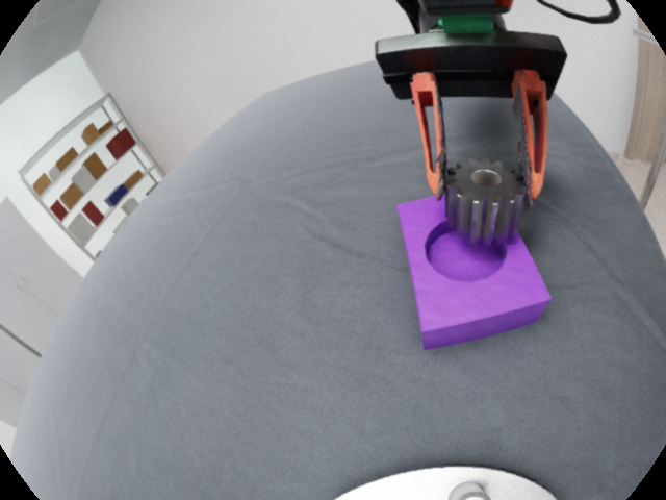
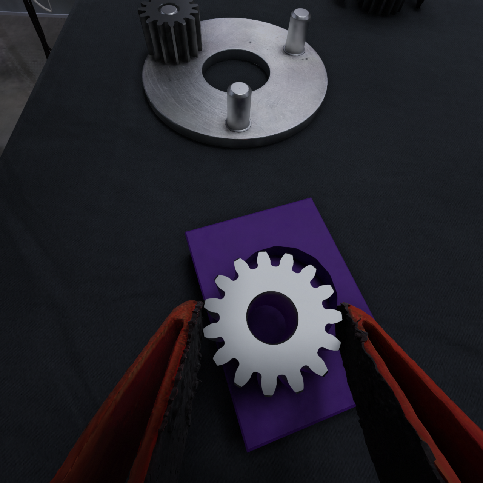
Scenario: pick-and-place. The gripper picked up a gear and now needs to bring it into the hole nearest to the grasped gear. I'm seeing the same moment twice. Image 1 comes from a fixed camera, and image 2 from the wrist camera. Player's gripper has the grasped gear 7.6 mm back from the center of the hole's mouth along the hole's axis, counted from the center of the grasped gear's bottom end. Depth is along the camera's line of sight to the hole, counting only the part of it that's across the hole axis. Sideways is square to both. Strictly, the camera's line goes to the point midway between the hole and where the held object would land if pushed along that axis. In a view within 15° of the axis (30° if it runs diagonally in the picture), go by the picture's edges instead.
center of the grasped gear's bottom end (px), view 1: (482, 218)
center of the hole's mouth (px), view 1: (465, 245)
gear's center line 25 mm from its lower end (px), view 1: (485, 178)
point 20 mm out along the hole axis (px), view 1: (466, 218)
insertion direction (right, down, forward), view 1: [0.34, 0.64, 0.69]
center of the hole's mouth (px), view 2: (284, 294)
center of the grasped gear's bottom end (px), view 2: (265, 325)
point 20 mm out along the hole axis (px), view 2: (293, 280)
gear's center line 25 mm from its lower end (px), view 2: (272, 317)
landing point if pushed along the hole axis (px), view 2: (263, 328)
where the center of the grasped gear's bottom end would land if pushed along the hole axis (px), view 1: (481, 227)

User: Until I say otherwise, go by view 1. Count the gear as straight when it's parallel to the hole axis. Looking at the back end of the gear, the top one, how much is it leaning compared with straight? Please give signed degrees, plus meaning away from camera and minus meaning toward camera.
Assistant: +4°

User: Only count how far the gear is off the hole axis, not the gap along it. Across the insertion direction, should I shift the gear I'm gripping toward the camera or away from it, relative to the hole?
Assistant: I should shift it toward the camera.

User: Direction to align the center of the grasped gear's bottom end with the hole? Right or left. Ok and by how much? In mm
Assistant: left, 8.5 mm

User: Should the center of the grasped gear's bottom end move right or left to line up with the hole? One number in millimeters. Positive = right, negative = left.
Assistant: -8.5

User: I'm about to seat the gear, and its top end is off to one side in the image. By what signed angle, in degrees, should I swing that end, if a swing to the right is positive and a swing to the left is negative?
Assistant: -2°

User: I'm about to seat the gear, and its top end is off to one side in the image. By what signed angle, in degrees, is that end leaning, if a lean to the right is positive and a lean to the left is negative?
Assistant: 2°

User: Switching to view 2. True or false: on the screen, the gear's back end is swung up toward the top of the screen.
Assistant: False

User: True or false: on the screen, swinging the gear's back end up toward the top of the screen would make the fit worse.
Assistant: False
